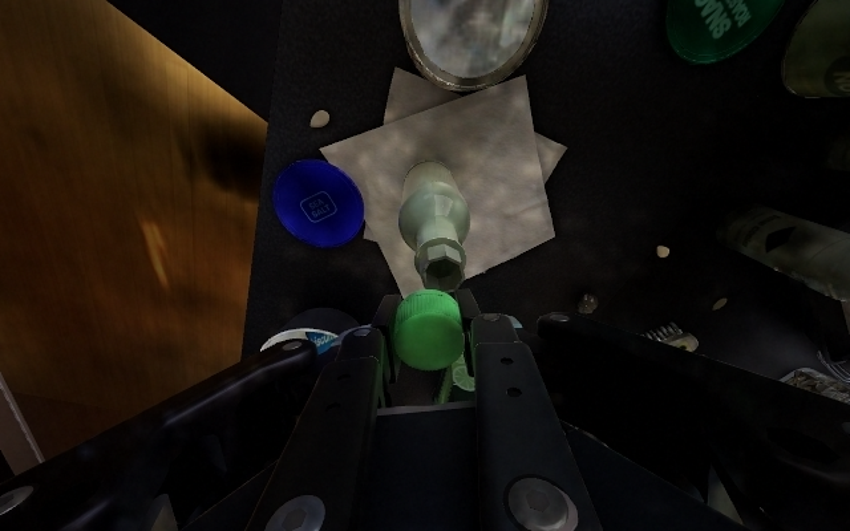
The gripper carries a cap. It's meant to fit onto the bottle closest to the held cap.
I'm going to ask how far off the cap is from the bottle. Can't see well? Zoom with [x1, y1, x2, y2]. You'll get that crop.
[340, 210, 510, 380]
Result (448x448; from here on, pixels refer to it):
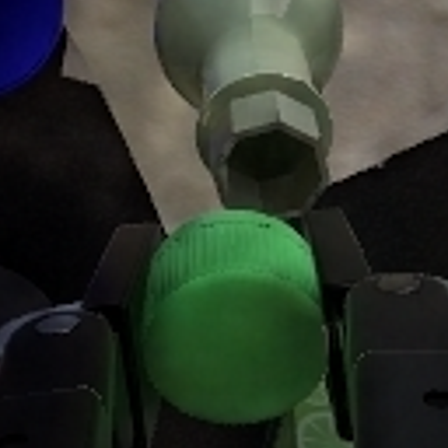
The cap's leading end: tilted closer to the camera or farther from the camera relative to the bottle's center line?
farther
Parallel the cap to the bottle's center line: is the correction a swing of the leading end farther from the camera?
no
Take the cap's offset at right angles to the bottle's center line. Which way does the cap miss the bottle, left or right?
left
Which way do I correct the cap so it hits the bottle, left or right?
right
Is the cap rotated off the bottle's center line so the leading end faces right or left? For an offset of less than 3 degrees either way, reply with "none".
none
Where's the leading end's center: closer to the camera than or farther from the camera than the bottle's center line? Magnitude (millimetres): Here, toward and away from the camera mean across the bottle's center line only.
farther, 4.5 mm
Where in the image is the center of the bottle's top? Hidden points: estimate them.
x=270, y=174
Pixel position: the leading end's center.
x=233, y=286
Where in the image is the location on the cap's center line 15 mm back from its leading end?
x=237, y=349
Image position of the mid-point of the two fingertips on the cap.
x=237, y=279
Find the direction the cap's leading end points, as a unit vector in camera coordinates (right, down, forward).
[-0.02, -0.38, 0.92]
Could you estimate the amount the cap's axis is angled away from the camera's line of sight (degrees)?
33 degrees
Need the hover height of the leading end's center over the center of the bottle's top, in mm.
23.5 mm
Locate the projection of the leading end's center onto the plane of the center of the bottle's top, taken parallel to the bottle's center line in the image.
x=230, y=199
